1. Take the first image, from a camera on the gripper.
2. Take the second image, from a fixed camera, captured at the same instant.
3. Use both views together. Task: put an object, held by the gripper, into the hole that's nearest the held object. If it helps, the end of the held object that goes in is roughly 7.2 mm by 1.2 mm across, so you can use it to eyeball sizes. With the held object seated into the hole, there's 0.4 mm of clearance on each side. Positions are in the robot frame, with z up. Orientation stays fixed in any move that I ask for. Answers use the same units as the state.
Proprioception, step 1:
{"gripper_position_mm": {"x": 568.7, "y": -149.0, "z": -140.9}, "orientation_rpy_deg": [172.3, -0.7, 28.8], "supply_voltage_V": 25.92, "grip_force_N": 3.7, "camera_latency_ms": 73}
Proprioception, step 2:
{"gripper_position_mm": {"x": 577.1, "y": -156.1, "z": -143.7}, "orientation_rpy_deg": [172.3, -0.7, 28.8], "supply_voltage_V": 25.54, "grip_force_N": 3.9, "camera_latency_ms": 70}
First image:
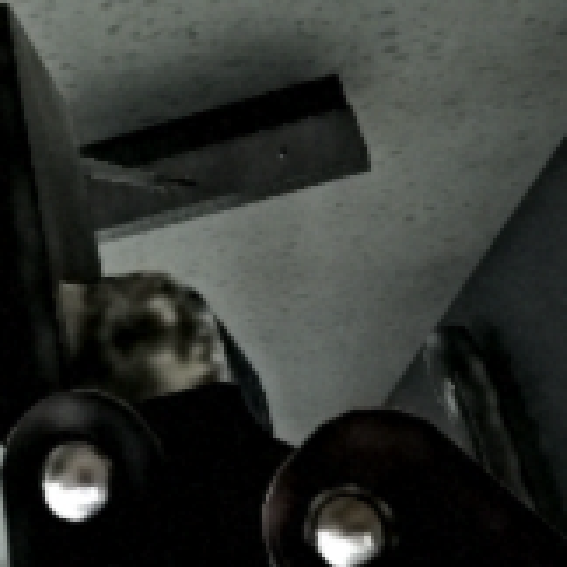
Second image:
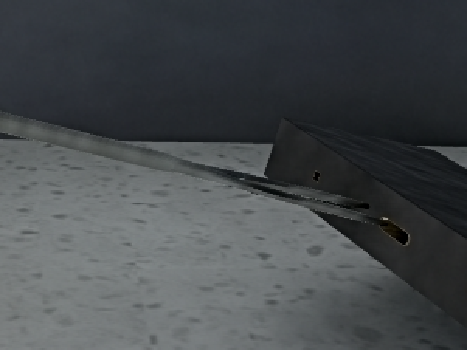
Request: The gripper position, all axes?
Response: {"x": 577.1, "y": -156.1, "z": -143.7}

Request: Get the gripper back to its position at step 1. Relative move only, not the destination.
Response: {"x": -8.4, "y": 7.1, "z": 2.8}

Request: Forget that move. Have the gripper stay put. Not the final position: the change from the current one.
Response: {"x": 0.0, "y": 0.0, "z": 0.0}
